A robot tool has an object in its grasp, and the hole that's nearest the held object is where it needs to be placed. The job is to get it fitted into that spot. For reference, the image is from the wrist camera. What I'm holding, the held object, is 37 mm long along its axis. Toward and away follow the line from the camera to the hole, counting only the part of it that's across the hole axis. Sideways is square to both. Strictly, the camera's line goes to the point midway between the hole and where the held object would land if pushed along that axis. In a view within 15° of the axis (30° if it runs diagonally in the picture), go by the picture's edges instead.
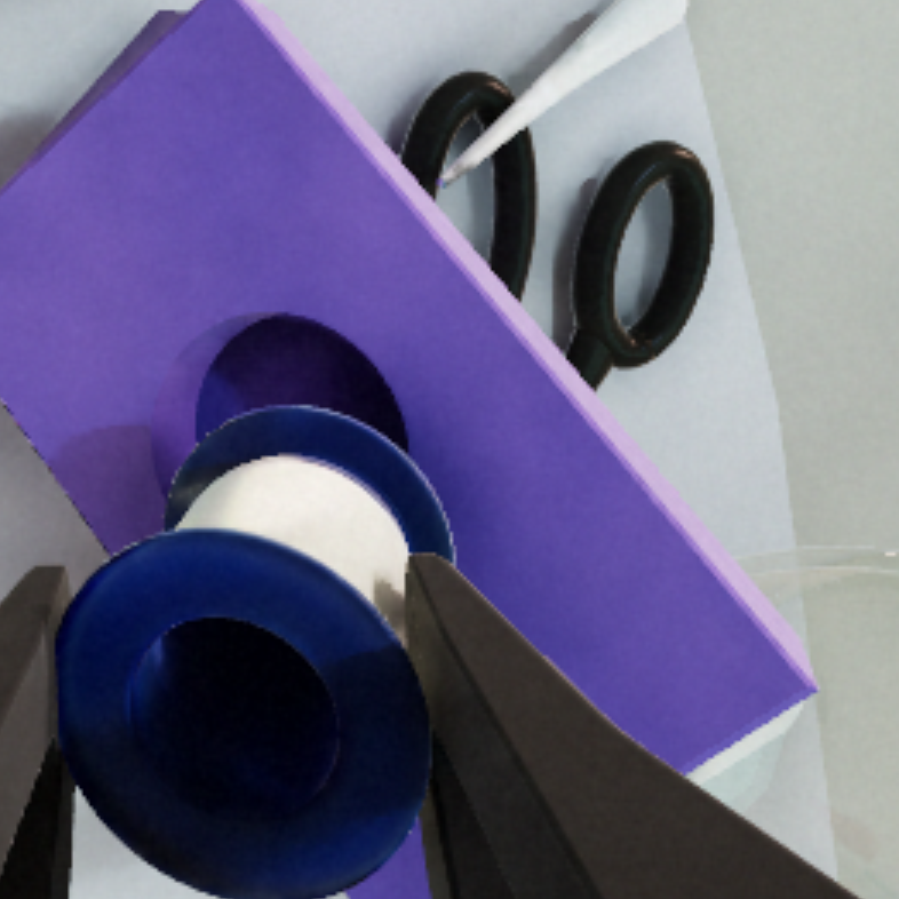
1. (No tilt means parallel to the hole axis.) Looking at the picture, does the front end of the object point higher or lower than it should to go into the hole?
higher
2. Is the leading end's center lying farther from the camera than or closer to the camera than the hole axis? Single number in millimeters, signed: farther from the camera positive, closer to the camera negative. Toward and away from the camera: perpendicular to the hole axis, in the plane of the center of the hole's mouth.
-2.0
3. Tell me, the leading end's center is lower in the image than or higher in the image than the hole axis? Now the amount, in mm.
11.2 mm lower
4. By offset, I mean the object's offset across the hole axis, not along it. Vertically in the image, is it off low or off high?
Low
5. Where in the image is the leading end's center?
(306, 549)
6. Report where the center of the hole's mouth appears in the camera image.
(275, 448)
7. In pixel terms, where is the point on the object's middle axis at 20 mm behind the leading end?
(268, 628)
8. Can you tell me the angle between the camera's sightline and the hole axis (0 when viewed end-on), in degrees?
18
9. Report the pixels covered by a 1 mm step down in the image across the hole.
8.7
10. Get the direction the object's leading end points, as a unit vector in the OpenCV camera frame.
[0.27, -0.16, 0.95]
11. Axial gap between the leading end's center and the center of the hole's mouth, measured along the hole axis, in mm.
12.6 mm
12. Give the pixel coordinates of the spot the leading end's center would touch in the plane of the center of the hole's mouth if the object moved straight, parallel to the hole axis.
(335, 529)
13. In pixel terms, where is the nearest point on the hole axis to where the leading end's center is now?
(241, 461)
